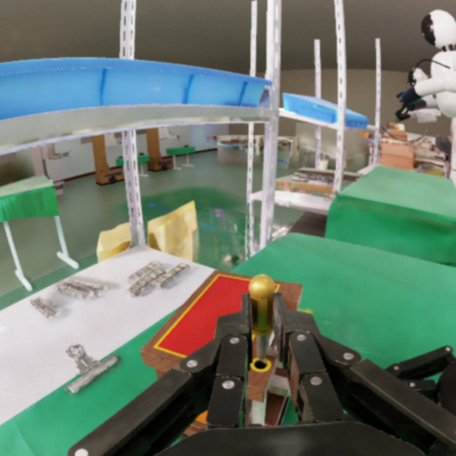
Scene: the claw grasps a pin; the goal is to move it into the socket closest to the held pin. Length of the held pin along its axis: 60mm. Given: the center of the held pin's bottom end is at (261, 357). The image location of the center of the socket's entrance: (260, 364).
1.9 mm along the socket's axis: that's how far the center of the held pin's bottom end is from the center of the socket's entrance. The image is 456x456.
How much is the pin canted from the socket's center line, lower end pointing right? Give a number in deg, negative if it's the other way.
1
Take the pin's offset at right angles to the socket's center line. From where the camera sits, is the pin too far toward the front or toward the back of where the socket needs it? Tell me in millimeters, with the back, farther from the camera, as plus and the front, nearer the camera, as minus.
+4.2 mm
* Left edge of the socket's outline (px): (254, 364)
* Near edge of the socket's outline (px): (260, 368)
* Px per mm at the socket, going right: 1.6
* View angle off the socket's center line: 43°
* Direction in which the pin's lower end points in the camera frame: [0.04, 0.91, 0.41]
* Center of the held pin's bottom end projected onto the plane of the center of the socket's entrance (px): (261, 359)
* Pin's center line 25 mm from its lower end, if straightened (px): (262, 328)
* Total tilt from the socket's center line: 1°
